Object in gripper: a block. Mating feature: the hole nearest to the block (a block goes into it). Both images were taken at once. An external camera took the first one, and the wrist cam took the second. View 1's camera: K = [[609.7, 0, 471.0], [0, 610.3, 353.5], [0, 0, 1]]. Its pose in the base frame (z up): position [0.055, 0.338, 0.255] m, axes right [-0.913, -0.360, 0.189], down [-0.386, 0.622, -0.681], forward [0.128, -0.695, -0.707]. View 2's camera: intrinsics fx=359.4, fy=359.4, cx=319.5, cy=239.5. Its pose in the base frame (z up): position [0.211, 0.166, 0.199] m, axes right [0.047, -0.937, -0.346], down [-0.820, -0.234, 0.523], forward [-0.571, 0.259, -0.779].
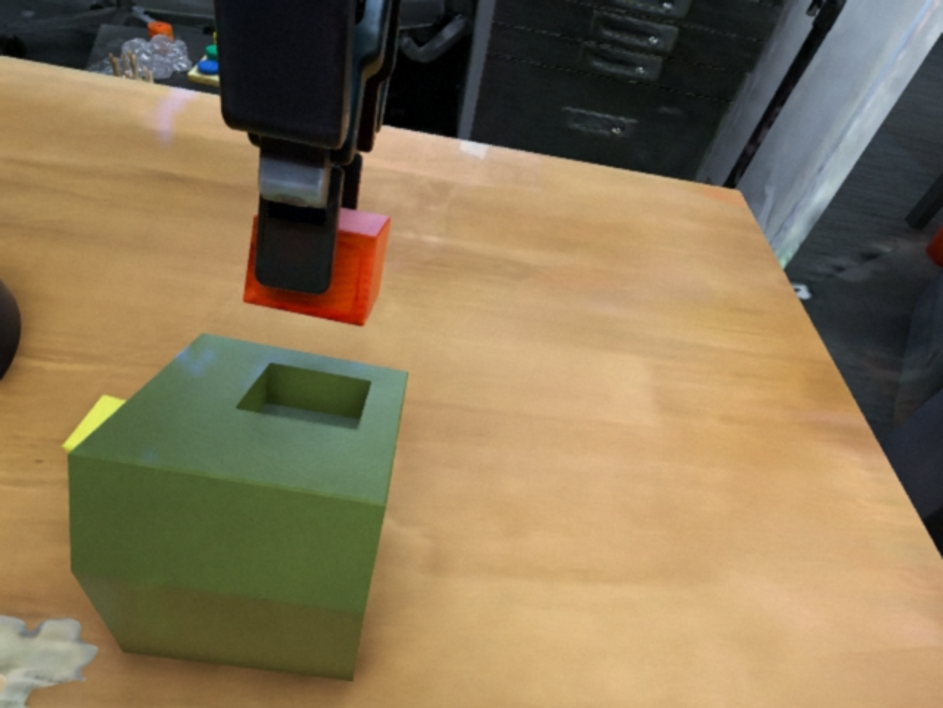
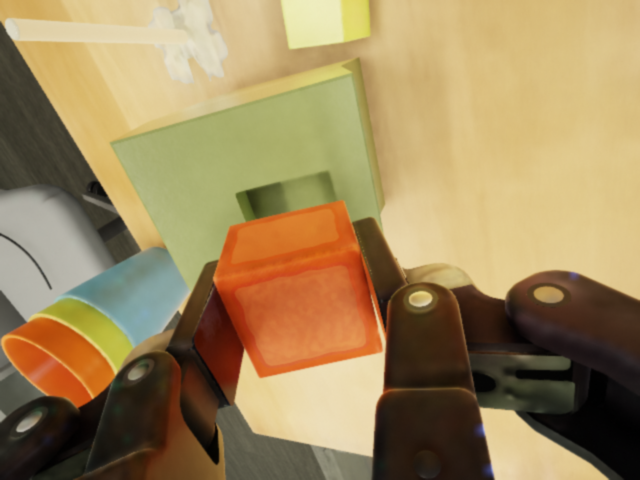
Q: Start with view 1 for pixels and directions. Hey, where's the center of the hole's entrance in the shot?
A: (309, 393)
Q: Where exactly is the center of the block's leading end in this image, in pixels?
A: (316, 298)
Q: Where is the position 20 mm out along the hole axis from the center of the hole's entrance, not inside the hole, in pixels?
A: (316, 341)
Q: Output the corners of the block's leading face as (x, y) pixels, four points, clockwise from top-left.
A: (242, 302), (276, 274), (378, 295), (363, 327)
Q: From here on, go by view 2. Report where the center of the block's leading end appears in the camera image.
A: (301, 261)
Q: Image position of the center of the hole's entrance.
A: (295, 223)
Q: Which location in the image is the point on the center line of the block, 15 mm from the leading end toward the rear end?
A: (302, 288)
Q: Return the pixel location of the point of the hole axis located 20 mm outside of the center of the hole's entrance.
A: (295, 247)
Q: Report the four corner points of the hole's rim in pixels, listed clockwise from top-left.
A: (234, 193), (329, 167), (350, 251), (266, 272)
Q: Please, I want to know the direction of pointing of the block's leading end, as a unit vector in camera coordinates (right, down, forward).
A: [-0.07, -0.48, 0.87]
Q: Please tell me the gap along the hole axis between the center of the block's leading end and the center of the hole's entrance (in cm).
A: 3.4
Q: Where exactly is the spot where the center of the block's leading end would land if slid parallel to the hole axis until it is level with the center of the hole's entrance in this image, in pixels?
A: (300, 217)
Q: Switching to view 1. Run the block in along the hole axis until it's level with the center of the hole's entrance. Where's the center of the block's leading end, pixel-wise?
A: (304, 388)
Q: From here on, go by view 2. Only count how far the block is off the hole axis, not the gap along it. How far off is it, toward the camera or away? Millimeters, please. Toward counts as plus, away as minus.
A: +3 mm
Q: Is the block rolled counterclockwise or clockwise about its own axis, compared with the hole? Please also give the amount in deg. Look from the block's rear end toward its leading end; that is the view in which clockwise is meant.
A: 0.9° clockwise
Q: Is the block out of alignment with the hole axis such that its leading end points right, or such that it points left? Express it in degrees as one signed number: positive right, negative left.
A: -0.6
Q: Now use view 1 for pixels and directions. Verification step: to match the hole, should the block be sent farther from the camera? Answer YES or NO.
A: NO
